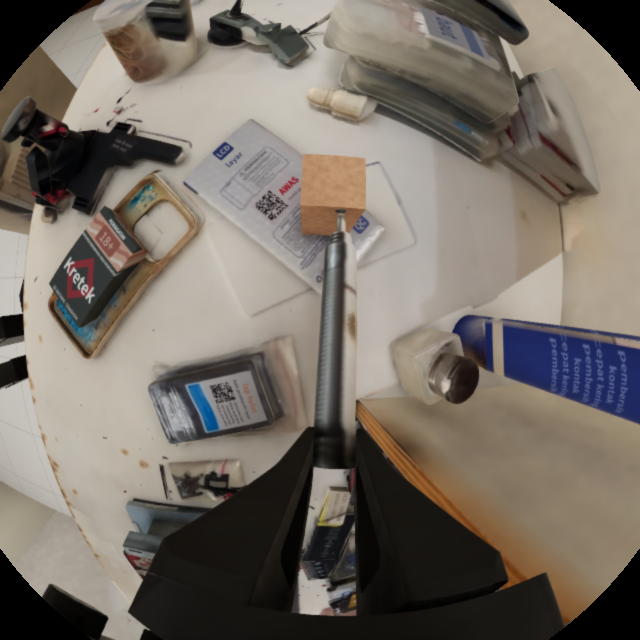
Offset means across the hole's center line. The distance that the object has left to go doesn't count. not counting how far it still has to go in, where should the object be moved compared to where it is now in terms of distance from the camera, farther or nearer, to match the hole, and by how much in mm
farther, 3.3 mm

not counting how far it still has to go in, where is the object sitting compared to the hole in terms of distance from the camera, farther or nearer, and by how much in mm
nearer, 3.3 mm

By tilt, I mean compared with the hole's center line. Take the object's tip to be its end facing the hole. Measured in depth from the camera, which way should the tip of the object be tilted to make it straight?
Toward the camera

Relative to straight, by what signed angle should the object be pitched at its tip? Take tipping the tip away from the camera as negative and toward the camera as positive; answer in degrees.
+28°
